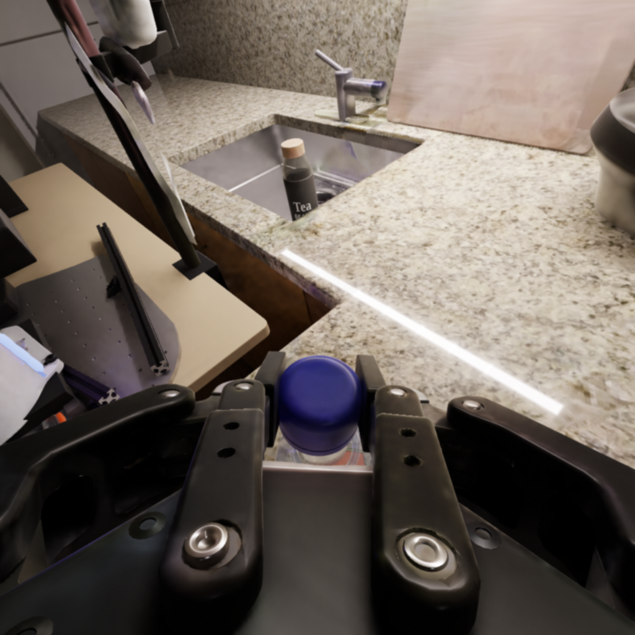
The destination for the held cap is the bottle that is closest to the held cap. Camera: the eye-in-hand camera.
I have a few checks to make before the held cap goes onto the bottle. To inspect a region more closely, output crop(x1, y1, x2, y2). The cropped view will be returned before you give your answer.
crop(250, 360, 390, 500)
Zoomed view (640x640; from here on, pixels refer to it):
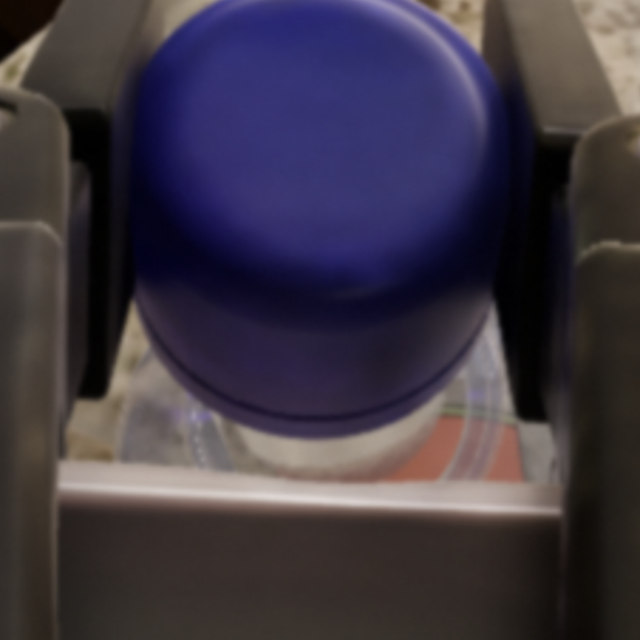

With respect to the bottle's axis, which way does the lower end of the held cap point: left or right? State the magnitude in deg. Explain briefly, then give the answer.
Lower end at (312, 258)
20 mm back along its center line: (318, 134)
If it were straight, that would be at (274, 133)
The difference has a component of 41.4 px right
At about 13.09 px/mm, that's 41.4 / 13.09 = 3.2 mm
Its back end leans asin(3.2 / 20) = 9° that way, so its lower end points left
=> Left, 9°

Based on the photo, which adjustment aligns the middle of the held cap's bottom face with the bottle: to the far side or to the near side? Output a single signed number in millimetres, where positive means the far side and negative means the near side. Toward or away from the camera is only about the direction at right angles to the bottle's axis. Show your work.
Lower end at (312, 258), bottle at (314, 308)
Gap along the axis ≈ 13.8 mm
Pushed straight on, it lands at (334, 330)
Its miss has a component of 26.8 px to the near side
Scale that way ≈ 10.14 px/mm
Offset = 26.8 / 10.14 = 2.6 mm
=> 2.6

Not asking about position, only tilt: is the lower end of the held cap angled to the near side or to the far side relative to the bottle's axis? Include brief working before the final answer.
Lower end at (312, 258)
20 mm back along its center line: (318, 134)
If it were straight, that would be at (274, 133)
The difference has a component of 12.7 px to the near side
At about 11.19 px/mm, that's 12.7 / 11.19 = 1.1 mm
Its back end leans asin(1.1 / 20) = 3° that way, so its lower end points to the far side
=> Far side

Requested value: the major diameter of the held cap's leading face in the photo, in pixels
364 px

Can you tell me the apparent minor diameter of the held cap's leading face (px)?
338 px

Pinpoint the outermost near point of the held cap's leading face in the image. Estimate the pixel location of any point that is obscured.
(366, 435)
